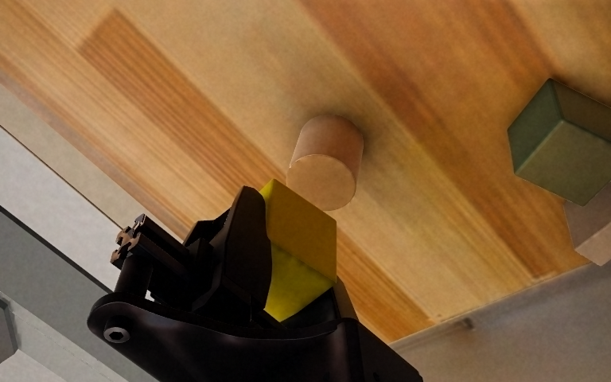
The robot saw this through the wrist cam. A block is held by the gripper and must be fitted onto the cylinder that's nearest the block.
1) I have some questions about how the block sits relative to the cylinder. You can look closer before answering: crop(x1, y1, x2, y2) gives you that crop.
crop(140, 20, 420, 300)
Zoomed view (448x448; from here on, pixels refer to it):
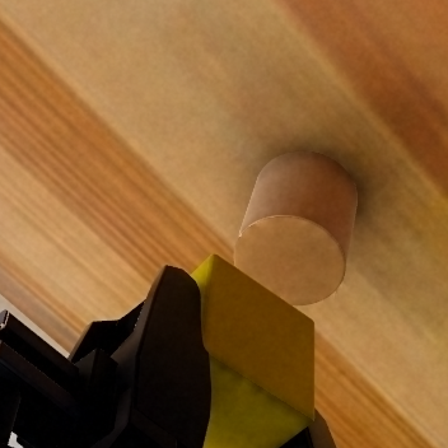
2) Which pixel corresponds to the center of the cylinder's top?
(288, 263)
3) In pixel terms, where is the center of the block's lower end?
(222, 325)
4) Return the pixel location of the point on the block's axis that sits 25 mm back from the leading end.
(211, 412)
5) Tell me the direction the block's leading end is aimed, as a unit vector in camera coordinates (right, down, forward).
[0.04, -0.62, 0.78]
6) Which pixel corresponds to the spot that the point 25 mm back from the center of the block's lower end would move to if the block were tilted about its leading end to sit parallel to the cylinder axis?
(195, 411)
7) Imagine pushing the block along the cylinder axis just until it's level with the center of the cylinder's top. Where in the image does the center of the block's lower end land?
(252, 229)
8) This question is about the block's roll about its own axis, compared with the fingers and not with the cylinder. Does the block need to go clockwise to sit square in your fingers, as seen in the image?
Yes
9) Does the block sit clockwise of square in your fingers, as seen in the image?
No
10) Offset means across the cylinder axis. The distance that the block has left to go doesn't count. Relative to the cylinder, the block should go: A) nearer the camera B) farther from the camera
B
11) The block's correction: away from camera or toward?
Away from the camera.
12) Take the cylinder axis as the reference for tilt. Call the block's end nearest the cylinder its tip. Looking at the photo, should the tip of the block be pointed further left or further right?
It should be pointed further right.
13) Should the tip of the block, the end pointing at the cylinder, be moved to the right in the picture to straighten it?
Yes
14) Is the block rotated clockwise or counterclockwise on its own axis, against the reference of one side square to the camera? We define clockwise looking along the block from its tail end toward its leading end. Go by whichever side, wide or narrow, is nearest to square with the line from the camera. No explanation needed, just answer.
clockwise
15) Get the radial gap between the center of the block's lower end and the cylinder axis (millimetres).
13 mm
